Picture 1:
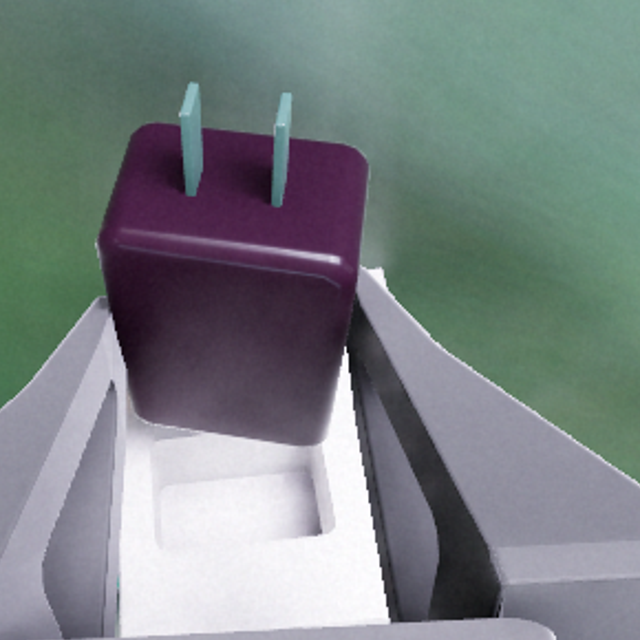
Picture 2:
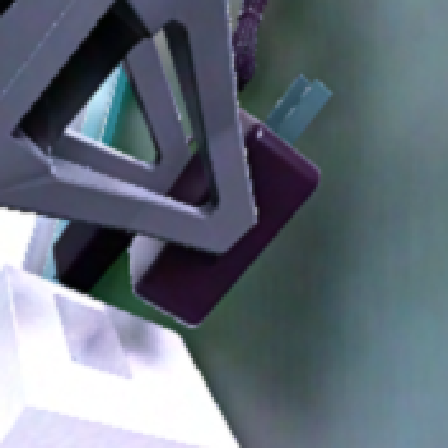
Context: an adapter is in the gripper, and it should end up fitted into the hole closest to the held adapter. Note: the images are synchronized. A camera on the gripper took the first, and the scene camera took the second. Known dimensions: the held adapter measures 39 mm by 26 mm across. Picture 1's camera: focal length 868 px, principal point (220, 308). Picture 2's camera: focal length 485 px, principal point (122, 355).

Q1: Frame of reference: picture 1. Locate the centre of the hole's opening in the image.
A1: (240, 485)
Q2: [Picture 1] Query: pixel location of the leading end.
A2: (237, 384)
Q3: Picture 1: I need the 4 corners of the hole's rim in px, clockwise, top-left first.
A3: (149, 441), (318, 423), (338, 533), (155, 553)
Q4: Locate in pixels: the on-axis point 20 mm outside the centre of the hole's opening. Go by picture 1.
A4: (239, 447)
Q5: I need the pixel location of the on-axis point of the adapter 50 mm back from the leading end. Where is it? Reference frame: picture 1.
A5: (236, 228)
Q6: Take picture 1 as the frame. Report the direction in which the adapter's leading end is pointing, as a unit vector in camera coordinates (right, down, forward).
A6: [0.02, 0.56, 0.83]
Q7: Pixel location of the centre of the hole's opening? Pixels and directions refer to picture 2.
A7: (92, 335)
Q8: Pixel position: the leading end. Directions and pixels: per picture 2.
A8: (157, 289)
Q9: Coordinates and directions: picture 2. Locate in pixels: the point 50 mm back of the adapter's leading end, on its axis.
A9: (253, 165)
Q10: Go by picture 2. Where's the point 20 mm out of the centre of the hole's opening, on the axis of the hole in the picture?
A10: (122, 294)
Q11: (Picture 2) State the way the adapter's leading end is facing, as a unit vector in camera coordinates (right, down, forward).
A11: [-0.55, 0.69, 0.47]
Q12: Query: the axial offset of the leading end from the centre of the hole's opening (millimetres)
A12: 27 mm
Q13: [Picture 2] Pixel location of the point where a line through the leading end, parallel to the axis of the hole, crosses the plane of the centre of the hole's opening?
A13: (115, 344)
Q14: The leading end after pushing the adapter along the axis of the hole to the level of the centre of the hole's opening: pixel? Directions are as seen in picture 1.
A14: (239, 443)
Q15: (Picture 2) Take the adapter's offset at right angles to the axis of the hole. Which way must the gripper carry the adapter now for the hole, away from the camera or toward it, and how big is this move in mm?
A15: Toward the camera, 5 mm.
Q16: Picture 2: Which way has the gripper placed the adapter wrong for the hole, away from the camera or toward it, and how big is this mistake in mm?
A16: Away from the camera, 5 mm.
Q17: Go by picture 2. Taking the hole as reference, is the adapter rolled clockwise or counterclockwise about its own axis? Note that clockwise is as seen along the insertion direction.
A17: Clockwise
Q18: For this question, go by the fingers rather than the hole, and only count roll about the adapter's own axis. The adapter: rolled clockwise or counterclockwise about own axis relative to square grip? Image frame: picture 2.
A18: Clockwise
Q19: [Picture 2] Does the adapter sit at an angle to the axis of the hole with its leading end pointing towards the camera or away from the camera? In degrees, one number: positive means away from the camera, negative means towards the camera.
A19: 1
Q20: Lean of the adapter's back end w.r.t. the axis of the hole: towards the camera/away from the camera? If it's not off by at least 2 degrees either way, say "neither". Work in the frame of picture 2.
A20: neither
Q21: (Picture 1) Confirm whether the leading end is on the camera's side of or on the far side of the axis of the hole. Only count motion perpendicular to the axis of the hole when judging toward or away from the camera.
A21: Far side
